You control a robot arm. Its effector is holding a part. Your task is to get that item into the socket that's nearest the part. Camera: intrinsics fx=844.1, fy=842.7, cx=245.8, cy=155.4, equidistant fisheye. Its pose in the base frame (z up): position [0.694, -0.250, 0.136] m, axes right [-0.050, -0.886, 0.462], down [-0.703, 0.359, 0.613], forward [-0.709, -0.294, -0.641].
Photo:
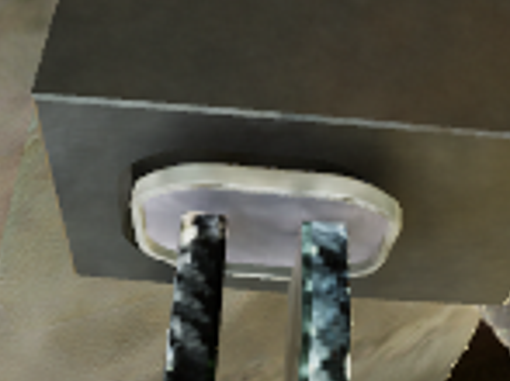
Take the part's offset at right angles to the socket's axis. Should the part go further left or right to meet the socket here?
left
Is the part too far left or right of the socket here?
right
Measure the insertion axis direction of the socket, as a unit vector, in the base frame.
[0.15, -0.52, -0.84]
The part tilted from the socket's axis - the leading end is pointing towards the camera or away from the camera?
towards
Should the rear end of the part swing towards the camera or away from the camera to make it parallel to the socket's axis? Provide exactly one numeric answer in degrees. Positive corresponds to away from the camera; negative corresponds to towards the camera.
-8
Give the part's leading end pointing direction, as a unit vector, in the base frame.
[0.28, -0.52, -0.81]
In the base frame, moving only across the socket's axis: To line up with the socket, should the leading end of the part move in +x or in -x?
-x
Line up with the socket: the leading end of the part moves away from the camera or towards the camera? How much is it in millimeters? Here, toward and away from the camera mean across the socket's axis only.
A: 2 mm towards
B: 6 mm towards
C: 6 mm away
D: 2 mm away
C
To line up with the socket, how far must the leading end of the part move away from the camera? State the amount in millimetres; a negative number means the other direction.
6
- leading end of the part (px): (264, 218)
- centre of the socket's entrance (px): (246, 219)
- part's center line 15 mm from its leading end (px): (257, 310)
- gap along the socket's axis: 3 mm
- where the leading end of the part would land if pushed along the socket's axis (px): (265, 201)
